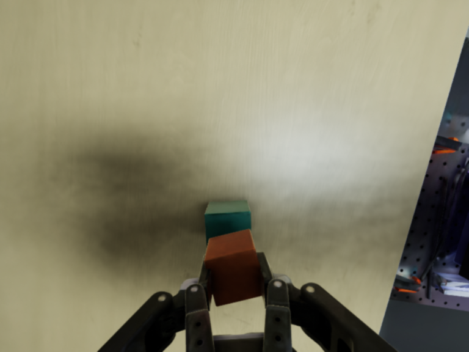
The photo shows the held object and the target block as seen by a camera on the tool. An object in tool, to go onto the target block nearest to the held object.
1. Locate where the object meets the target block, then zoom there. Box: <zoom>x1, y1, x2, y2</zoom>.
<zoom>180, 190, 290, 300</zoom>
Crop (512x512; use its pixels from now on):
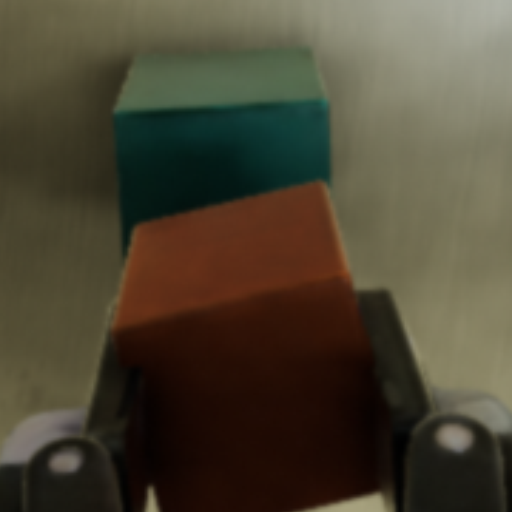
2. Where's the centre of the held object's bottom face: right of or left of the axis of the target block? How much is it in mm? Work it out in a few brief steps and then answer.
Leading end at (250, 290), target block at (225, 207)
Gap along the axis ≈ 32.9 mm
Pushed straight on, it lands at (247, 218)
Its miss has a component of 21.6 px right
Scale that way ≈ 4.25 px/mm
Offset = 21.6 / 4.25 = 5.1 mm
=> 5.1 mm right
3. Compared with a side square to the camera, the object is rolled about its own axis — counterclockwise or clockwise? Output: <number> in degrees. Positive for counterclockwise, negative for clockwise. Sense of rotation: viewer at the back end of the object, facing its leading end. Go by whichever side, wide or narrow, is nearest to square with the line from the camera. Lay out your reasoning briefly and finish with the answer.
Across its leading end, its midline runs from (155, 312) to (346, 267)
Square to the camera, that would run from (152, 295) to (348, 284)
So it's rolled about 10° counterclockwise
=> 10
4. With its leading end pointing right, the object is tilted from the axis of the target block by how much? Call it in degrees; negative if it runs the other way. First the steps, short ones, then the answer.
Leading end at (250, 290)
30 mm back along its center line: (255, 378)
If it were straight, that would be at (254, 380)
The difference has a component of 0.6 px right
At about 5.9 px/mm, that's 0.6 / 5.9 = 0.1 mm
Its back end leans asin(0.1 / 30) = 0° that way
=> 0
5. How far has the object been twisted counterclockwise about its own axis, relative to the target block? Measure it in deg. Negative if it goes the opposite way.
10
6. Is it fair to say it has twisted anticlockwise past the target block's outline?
Yes
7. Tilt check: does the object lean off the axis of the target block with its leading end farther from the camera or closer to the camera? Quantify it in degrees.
1 deg farther
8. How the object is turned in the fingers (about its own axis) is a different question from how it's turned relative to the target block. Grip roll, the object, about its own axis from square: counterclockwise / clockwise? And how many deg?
11 deg counterclockwise
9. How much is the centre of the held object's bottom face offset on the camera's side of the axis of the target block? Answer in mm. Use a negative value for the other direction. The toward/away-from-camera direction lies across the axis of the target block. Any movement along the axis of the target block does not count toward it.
-2.9
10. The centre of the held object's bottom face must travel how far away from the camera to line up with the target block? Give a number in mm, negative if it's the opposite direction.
-2.9
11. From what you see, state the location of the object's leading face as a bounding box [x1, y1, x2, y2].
[131, 177, 366, 400]
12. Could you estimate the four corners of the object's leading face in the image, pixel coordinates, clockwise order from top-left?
(131, 222), (324, 177), (366, 355), (178, 400)
